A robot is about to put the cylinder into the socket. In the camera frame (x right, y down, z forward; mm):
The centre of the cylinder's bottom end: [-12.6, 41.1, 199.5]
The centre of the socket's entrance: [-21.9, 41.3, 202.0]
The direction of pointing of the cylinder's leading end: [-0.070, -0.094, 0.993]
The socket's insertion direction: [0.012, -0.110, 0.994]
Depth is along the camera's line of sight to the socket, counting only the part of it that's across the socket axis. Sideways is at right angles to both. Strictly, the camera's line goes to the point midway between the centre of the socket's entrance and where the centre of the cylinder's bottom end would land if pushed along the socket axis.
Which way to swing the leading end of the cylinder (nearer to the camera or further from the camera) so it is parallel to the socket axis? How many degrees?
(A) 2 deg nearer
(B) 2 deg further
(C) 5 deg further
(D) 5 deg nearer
A

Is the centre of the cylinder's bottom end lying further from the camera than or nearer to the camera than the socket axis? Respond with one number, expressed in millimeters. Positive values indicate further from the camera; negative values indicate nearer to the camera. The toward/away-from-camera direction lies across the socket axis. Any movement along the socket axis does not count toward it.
-3.3

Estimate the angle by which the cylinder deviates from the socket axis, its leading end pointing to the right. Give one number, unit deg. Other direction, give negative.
-4

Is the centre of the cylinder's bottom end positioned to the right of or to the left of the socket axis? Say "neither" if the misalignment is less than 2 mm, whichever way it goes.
Right
